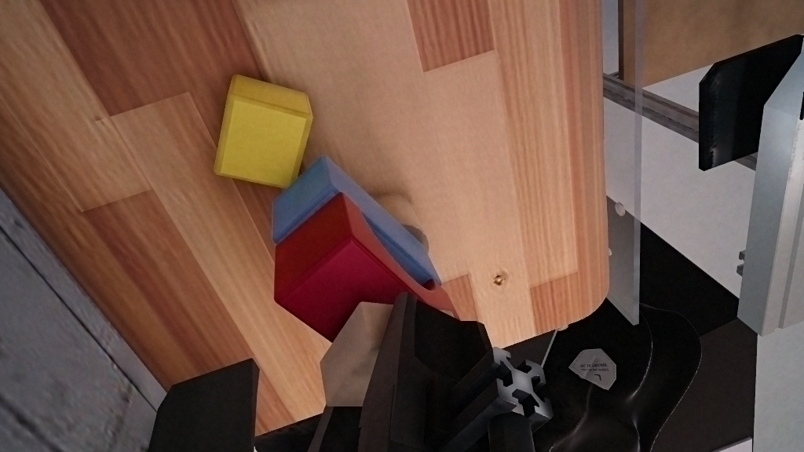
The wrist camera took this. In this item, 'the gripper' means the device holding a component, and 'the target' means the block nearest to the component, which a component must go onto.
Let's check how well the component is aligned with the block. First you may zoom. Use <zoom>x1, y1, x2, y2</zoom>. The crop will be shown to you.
<zoom>210, 62, 600, 452</zoom>
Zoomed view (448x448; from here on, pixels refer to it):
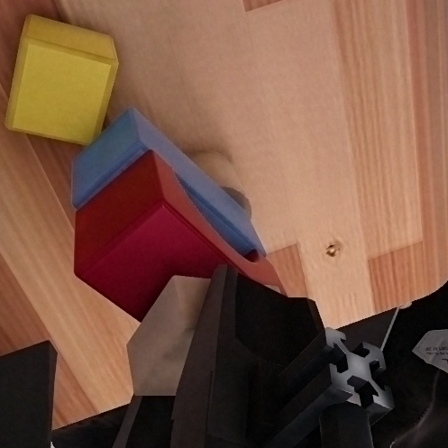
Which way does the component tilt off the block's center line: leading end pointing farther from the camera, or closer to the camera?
Closer
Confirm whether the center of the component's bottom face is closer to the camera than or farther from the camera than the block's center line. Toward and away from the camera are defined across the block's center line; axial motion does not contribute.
Closer
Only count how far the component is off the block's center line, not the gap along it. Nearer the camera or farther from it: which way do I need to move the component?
Farther from it.
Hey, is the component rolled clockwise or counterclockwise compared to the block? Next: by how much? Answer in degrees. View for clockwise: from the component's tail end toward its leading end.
Counterclockwise, 27°
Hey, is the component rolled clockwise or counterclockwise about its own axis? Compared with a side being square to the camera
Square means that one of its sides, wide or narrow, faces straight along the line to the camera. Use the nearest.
Clockwise
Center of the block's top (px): (197,303)
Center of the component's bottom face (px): (201,315)
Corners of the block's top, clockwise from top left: (71,276), (164,199), (303,327), (224,385)
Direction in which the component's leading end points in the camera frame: [-0.26, -0.70, 0.67]
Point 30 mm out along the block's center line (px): (223,396)
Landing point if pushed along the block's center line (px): (197,299)
